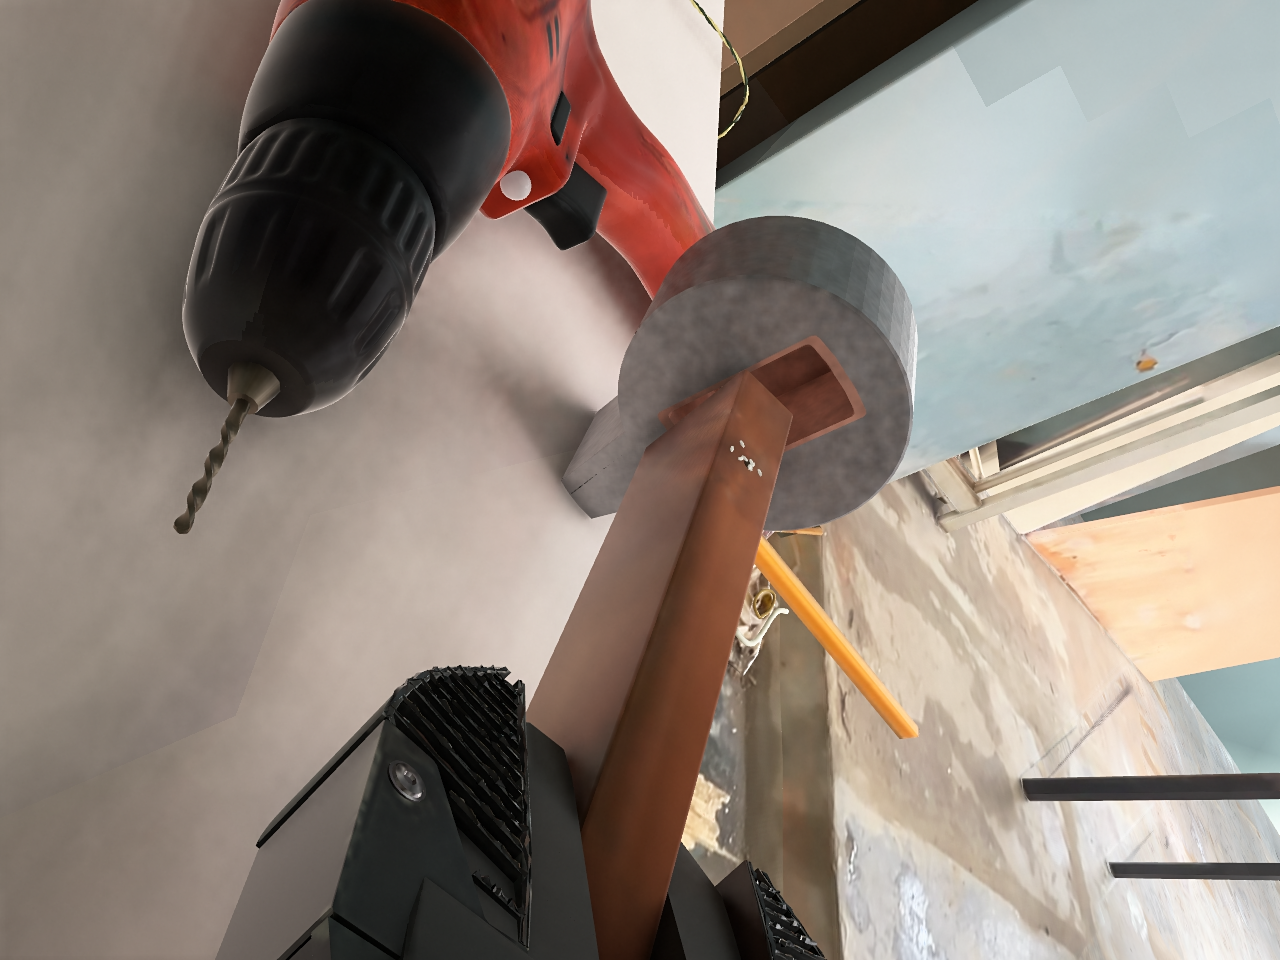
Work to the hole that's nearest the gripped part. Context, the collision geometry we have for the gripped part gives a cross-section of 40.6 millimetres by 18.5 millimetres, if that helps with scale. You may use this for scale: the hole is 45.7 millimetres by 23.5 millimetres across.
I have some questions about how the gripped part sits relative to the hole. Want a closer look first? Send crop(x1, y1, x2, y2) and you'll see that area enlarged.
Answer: crop(420, 170, 1010, 760)
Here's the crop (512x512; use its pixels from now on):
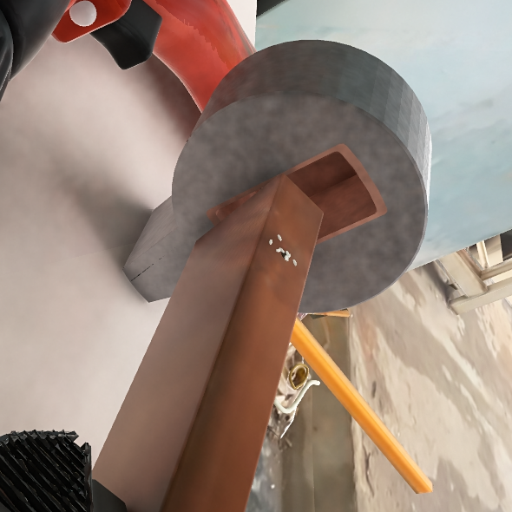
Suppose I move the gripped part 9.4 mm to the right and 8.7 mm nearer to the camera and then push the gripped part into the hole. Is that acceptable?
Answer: No. Twist the gripped part 11.8° clockwise, as seen from its back end. Then make that move, and slide it straight in.
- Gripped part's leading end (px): [257, 228]
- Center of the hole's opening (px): [295, 211]
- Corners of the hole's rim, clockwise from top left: [213, 211], [340, 148], [381, 211], [254, 267]
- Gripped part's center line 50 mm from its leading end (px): [221, 328]
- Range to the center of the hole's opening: 28.1 cm
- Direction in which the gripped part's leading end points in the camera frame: [0.25, -0.57, 0.79]
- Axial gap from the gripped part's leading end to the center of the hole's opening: 2.0 mm
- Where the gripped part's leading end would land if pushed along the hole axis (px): [258, 225]
